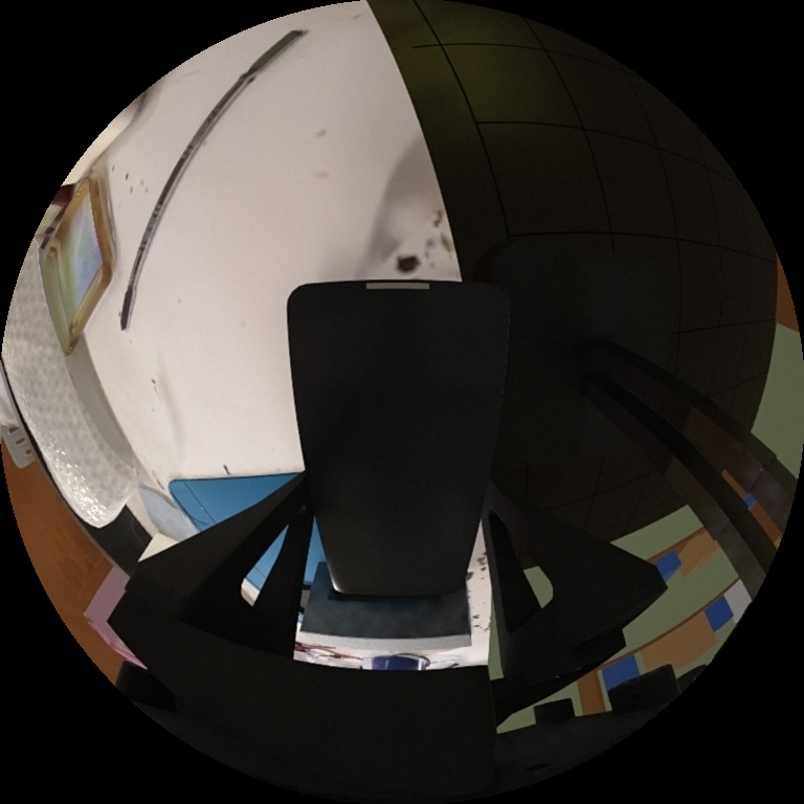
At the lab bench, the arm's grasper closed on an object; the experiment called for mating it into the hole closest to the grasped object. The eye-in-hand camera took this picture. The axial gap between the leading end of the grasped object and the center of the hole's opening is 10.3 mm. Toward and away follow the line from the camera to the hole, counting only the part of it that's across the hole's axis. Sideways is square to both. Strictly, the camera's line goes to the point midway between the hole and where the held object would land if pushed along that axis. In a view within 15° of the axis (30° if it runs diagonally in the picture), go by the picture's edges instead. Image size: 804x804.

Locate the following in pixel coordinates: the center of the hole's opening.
[381, 595]
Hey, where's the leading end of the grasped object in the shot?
[398, 590]
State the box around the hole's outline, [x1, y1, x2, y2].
[327, 585, 440, 599]
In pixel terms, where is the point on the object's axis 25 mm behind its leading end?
[398, 565]
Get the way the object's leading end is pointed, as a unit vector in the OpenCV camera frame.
[0.00, 0.94, 0.33]
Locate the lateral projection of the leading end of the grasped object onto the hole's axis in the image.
[376, 588]
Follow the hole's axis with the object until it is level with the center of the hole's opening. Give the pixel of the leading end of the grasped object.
[402, 597]
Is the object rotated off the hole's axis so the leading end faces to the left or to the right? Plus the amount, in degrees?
15° left
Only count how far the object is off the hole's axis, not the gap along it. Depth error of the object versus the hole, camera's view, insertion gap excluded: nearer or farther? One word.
nearer
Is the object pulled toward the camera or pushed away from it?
pulled
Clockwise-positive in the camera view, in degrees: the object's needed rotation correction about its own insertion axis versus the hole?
4°
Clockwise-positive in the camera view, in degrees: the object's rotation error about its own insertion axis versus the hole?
-4°
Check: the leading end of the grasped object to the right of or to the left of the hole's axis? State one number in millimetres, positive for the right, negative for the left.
9.8
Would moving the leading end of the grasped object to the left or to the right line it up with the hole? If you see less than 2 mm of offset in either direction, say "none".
left
